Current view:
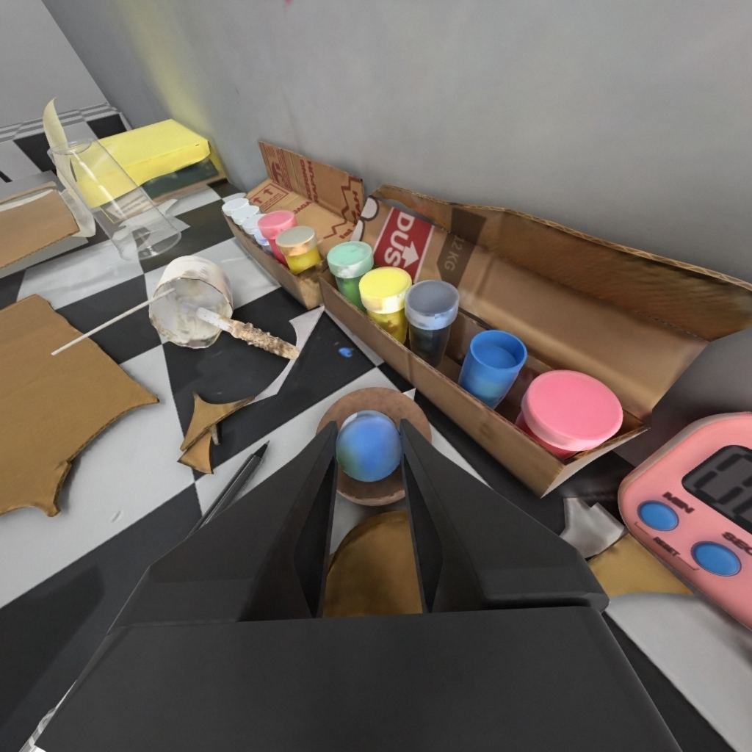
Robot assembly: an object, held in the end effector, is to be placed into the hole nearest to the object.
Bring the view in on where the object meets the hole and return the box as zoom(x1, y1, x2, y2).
zoom(300, 380, 450, 530)
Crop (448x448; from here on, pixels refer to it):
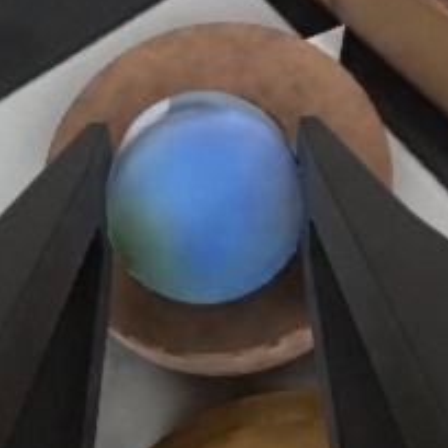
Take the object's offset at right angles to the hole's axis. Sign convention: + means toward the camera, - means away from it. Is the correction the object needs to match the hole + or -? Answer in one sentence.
The correction is -.
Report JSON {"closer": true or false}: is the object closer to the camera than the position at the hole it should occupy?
{"closer": true}
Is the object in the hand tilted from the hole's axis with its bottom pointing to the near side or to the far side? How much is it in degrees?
Far side, 40°
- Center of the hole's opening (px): (213, 167)
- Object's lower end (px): (203, 181)
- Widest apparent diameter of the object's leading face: 185 px
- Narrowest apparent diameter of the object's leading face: 179 px
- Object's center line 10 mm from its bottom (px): (206, 202)
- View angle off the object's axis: 17°
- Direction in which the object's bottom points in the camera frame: [-0.06, -0.05, 1.00]
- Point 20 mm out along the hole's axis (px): (197, 117)
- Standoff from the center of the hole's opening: 14.0 mm
